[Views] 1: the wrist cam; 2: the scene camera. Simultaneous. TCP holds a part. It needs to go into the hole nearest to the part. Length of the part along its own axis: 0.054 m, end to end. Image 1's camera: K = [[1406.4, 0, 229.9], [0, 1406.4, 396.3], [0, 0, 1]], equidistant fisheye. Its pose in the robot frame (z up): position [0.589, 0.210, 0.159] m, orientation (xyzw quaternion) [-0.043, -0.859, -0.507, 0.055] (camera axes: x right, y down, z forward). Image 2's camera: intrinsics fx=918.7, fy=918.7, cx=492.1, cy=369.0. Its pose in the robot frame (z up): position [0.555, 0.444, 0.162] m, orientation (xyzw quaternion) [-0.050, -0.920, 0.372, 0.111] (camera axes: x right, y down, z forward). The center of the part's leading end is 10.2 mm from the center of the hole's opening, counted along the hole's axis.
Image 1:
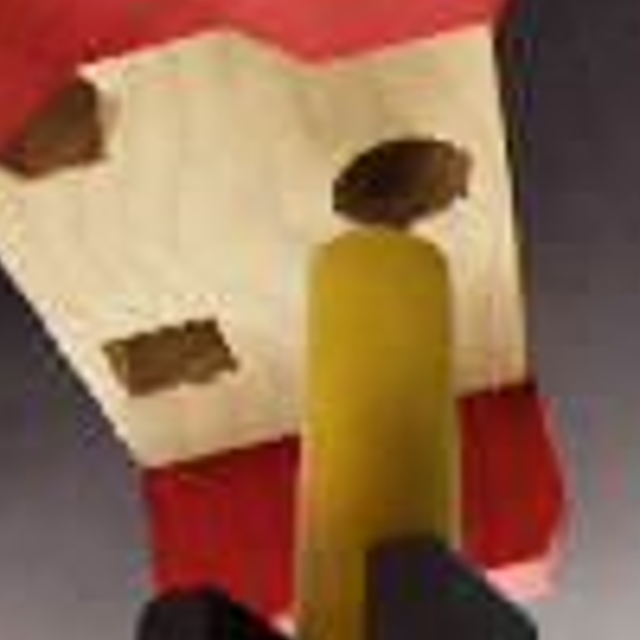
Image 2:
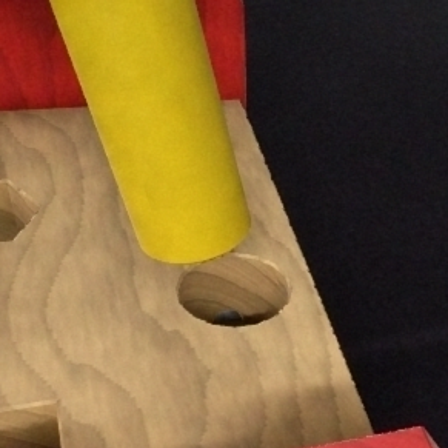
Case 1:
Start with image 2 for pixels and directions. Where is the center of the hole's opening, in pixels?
(234, 288)

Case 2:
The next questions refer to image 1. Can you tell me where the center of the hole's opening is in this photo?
(403, 184)

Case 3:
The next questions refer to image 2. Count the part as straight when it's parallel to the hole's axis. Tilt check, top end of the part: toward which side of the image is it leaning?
Left

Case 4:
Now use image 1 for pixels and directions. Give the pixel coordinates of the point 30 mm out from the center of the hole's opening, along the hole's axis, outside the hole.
(462, 418)

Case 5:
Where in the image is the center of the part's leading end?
(378, 265)

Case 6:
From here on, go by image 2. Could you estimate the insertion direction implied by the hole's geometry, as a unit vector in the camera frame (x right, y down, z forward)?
[-0.17, 0.70, 0.70]

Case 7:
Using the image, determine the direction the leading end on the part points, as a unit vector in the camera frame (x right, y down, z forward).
[0.03, 0.71, 0.70]

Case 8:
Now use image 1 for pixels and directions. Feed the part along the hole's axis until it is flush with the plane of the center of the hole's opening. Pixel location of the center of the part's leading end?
(360, 190)

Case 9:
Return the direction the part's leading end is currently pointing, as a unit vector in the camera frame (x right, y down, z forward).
[0.05, -0.86, 0.52]

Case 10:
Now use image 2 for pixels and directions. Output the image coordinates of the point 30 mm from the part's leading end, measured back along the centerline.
(133, 30)

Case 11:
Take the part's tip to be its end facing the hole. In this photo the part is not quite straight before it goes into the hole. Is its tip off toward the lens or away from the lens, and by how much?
Toward the lens, 3°

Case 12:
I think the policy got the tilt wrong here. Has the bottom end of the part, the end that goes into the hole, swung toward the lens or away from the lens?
toward

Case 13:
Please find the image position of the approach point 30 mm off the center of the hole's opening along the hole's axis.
(228, 112)

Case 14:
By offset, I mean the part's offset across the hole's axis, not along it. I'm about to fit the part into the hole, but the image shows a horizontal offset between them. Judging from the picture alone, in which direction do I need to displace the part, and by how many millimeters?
Right, 5 mm.

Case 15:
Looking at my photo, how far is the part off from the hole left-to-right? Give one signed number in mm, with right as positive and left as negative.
-5 mm

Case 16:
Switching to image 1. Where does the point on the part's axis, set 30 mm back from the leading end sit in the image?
(379, 515)

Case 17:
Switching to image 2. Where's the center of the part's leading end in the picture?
(197, 234)

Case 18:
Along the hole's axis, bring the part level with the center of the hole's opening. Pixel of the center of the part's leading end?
(201, 289)
